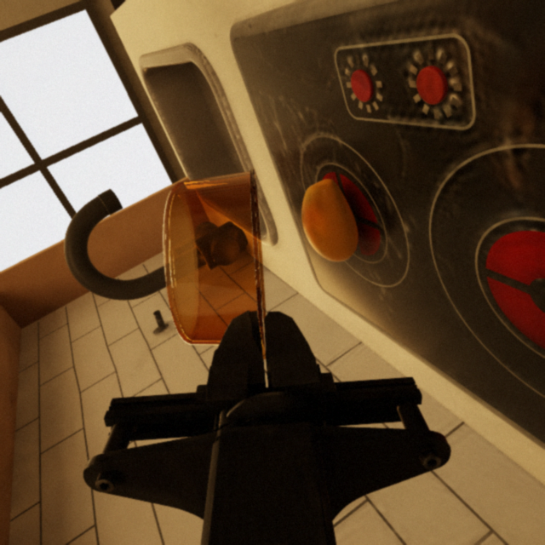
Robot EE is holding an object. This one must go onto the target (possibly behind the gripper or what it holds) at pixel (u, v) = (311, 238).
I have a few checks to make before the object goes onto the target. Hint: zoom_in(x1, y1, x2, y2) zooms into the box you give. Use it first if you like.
zoom_in(130, 40, 440, 350)
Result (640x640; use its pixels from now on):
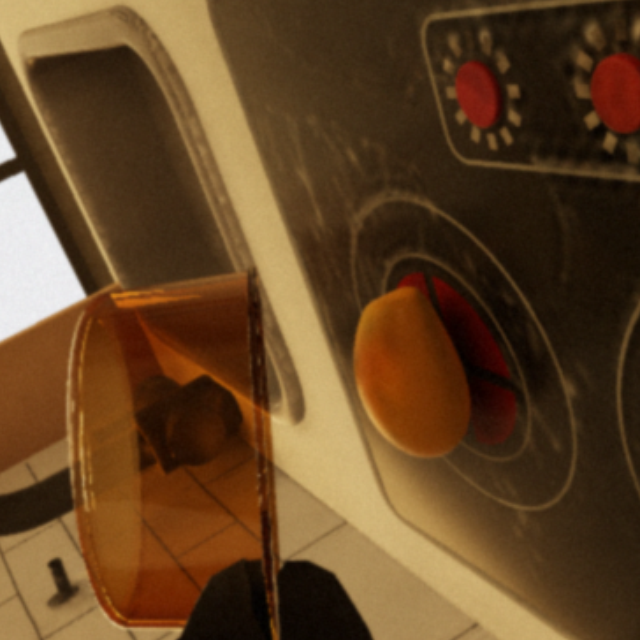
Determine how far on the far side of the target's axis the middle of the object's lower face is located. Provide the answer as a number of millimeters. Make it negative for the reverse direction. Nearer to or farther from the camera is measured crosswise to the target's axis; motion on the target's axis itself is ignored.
-13.3
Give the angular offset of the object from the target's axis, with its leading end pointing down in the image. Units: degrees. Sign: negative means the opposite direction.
+27
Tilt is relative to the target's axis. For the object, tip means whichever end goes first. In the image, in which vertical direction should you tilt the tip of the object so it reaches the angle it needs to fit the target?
Up
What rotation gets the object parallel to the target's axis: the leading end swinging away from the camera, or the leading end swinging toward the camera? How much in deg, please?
away, 15 deg
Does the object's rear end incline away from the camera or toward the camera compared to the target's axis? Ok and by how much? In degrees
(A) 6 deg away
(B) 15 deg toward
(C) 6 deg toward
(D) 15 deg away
D
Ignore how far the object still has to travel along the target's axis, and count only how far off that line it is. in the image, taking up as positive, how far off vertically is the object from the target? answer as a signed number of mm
+4.2 mm
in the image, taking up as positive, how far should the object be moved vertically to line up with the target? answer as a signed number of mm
-4.2 mm
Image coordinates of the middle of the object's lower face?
[269, 451]
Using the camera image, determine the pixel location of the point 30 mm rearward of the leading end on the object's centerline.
[142, 460]
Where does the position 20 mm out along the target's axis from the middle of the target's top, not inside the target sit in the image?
[310, 447]
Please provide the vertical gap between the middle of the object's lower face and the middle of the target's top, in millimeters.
32.6 mm
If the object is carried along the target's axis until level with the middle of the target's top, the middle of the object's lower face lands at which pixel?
[382, 385]
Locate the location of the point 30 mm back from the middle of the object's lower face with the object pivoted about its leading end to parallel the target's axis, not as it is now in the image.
[158, 516]
